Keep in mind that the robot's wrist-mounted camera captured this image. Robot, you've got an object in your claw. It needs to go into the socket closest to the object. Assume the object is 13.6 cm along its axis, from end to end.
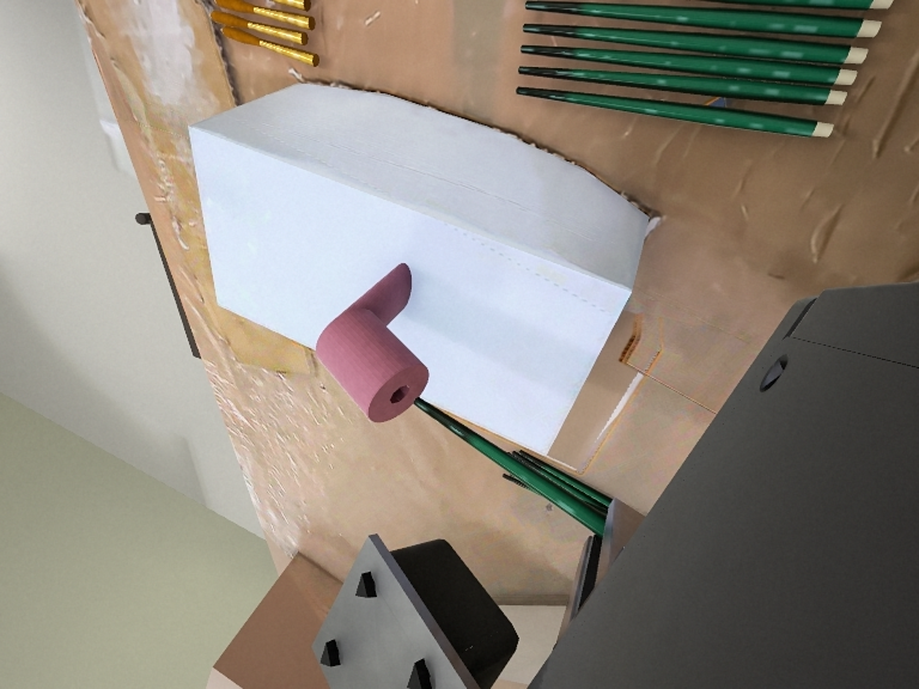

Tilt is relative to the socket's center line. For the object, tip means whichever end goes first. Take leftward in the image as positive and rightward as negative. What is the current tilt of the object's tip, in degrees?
12°

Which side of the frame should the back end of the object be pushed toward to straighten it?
Left

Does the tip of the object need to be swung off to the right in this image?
Yes.

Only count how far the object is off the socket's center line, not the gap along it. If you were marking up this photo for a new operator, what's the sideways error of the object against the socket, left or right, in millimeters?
Right, 2.7 mm

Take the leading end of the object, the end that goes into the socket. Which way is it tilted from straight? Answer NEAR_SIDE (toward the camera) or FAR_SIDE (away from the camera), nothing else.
NEAR_SIDE

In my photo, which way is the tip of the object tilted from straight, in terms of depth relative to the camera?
Toward the camera

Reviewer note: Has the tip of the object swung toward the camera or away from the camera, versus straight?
The tip has swung 6° toward the camera.

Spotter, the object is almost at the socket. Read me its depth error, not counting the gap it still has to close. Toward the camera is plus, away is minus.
-2.3 mm

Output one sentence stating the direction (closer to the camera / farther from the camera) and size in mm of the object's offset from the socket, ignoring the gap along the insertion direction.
The object is 2.3 mm farther from the camera.
